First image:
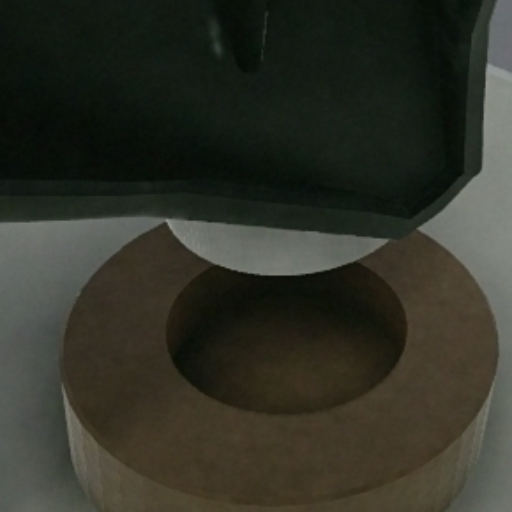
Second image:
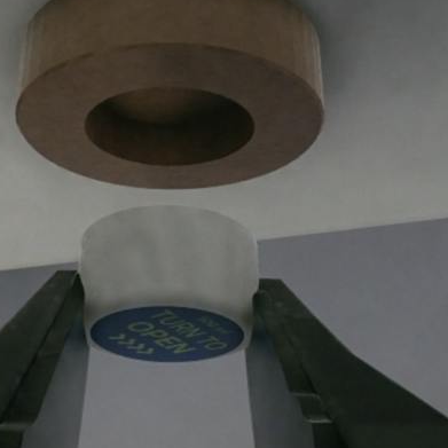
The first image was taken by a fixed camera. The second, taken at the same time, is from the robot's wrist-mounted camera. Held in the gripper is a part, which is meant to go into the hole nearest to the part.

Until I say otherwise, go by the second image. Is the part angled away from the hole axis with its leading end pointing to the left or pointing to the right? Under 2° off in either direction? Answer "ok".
ok
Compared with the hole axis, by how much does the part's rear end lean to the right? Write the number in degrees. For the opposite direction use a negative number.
-0.4
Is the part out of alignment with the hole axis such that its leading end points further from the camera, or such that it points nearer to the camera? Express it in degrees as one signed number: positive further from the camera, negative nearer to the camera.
+7.1
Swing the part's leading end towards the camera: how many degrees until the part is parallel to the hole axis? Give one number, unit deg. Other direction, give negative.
+7.1
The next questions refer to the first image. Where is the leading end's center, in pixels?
(293, 185)
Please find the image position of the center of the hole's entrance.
(289, 323)
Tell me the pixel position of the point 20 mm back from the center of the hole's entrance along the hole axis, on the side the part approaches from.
(294, 203)
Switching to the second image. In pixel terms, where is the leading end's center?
(168, 247)
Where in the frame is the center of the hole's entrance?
(169, 129)
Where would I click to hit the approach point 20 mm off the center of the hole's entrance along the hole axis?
(168, 232)
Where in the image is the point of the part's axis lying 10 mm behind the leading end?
(167, 302)
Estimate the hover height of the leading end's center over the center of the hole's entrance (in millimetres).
23
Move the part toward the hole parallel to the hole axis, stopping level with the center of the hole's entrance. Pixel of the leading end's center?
(169, 129)
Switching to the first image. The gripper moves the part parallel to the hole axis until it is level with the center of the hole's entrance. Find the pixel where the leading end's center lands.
(288, 323)
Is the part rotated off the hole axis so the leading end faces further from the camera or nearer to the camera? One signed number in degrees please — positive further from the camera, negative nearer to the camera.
+4.5
